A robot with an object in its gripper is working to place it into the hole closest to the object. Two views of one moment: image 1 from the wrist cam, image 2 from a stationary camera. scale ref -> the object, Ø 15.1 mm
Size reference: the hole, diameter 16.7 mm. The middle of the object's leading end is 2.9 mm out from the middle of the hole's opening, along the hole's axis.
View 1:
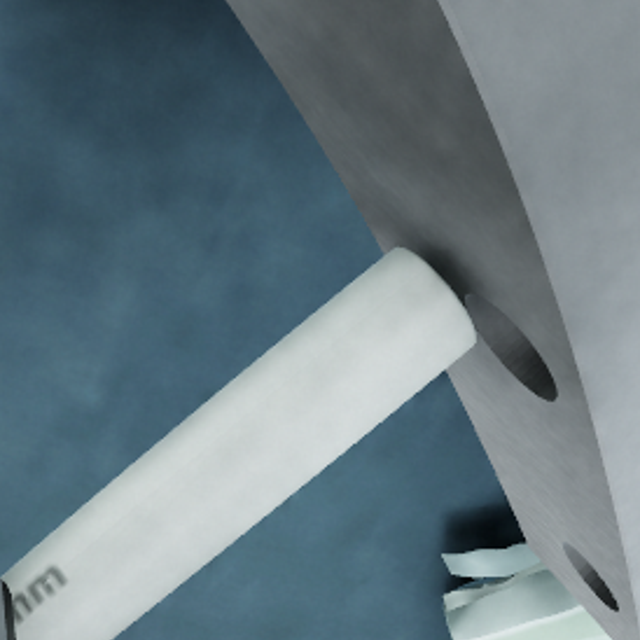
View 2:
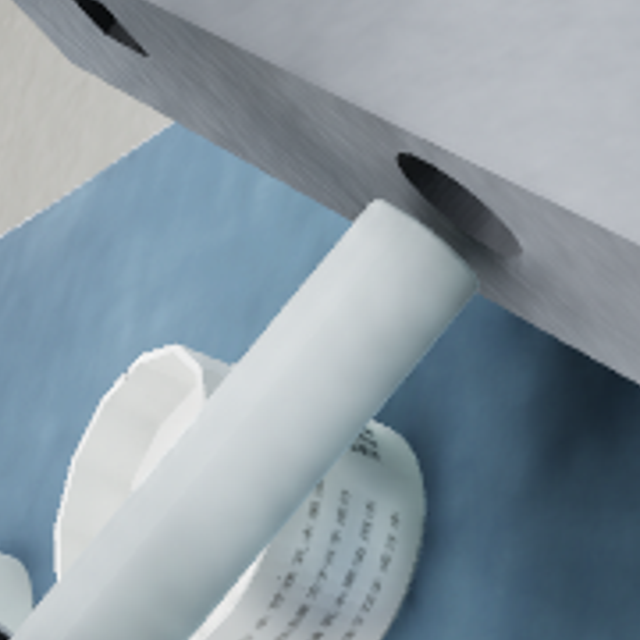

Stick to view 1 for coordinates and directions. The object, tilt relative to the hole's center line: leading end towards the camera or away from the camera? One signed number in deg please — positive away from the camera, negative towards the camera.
0.2
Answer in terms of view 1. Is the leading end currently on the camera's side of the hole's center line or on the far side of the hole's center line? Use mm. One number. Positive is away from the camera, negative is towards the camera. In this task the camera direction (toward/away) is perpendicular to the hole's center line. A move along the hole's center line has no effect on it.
-0.6
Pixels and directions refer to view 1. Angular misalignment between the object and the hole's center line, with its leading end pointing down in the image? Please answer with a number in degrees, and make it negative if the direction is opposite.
1.1
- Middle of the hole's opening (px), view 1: [510, 347]
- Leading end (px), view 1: [437, 294]
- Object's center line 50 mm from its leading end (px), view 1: [124, 550]
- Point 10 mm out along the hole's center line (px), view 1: [451, 398]
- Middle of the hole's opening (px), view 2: [458, 205]
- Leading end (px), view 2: [428, 241]
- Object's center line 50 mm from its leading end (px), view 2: [136, 594]
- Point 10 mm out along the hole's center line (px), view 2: [398, 279]
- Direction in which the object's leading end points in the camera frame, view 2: [0.64, -0.77, 0.04]
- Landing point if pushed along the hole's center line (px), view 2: [444, 221]
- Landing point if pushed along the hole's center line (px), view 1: [454, 279]
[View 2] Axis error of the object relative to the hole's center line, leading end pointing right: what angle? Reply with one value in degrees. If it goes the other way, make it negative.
0.1
